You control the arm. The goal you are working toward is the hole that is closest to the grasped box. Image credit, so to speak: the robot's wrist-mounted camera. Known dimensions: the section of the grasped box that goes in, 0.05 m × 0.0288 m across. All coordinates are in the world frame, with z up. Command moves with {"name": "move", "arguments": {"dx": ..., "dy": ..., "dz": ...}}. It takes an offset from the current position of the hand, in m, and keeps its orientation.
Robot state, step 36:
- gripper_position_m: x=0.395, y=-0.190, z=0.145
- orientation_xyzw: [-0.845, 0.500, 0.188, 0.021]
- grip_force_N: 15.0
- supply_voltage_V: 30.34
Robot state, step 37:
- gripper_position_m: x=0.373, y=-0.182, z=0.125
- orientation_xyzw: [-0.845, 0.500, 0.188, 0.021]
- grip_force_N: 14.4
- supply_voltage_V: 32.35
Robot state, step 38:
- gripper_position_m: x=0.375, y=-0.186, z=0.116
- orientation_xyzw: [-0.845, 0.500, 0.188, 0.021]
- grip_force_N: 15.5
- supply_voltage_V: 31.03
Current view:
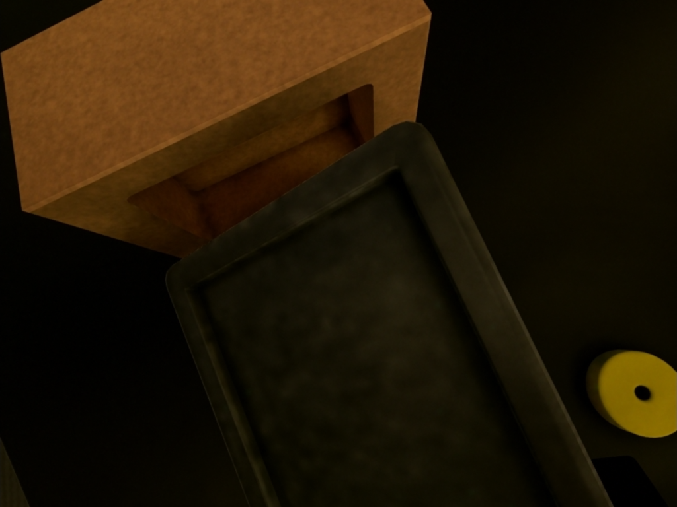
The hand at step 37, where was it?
x=0.373, y=-0.182, z=0.125
